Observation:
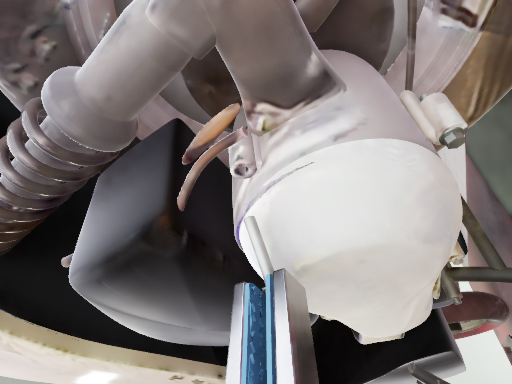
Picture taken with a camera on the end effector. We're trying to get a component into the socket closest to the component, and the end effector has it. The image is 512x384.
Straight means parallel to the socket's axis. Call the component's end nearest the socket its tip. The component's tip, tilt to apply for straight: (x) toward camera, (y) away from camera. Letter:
y
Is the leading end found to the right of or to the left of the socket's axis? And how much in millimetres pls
Right, 0.6 mm
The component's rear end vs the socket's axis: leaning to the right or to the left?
Right
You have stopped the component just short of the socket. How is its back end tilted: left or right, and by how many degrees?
Right, 14.0°
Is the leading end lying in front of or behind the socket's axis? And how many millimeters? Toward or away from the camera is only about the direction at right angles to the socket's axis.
Behind, 0.6 mm
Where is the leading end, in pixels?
(248, 217)
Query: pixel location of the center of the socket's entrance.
(243, 171)
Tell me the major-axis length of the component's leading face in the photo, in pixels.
12 px
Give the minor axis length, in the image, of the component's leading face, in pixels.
3 px
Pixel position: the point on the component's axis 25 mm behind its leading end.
(265, 265)
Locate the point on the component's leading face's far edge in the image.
(248, 219)
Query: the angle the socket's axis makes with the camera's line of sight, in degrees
48.9°
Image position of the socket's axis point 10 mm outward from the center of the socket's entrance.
(244, 185)
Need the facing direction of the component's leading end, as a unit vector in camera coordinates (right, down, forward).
[-0.33, -0.89, 0.33]
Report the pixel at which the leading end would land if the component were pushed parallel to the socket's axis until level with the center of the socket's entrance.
(244, 171)
